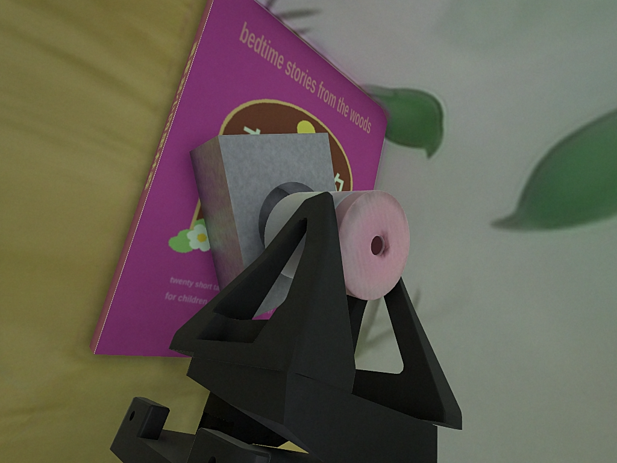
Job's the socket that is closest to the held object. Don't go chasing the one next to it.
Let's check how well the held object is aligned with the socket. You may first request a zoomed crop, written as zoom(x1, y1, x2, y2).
zoom(210, 140, 440, 370)
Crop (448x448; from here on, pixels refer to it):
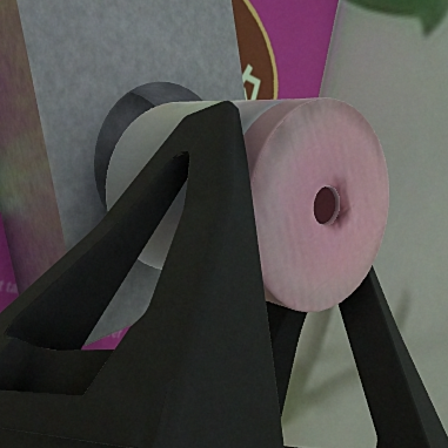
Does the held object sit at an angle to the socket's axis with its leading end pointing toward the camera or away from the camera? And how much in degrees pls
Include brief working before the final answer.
Leading end at [176, 185]
50 mm back along its center line: [308, 203]
If it were straight, that would be at [312, 192]
The difference has a component of 3.0 px toward the camera
At about 2.88 px/mm, that's 3.0 / 2.88 = 1.0 mm
Its tail end leans asin(1.0 / 50) = 1° that way, so its leading end points away from the camera
So: 1 degree away
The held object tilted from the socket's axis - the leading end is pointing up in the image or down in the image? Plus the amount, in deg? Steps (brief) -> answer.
Leading end at [176, 185]
50 mm back along its center line: [308, 203]
If it were straight, that would be at [312, 192]
The difference has a component of 10.6 px down in the image
At about 4.44 px/mm, that's 10.6 / 4.44 = 2.4 mm
Its tail end leans asin(2.4 / 50) = 3° that way, so its leading end points up in the image
So: 3 degrees up
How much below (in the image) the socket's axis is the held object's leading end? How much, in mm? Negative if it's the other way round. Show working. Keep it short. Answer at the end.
Leading end at [176, 185], socket at [166, 164]
Gap along the axis ≈ 5.4 mm
Pushed straight in, it lands at [165, 185]
Its miss has a component of 21.0 px down in the image
Scale that way ≈ 3.34 px/mm
Offset = 21.0 / 3.34 = 6.3 mm
So: +6.3
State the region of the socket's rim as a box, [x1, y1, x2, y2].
[94, 81, 227, 246]
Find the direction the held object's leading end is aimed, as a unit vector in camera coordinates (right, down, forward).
[-0.61, -0.07, 0.79]
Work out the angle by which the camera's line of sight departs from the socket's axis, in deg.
37
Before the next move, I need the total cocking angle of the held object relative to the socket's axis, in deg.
3
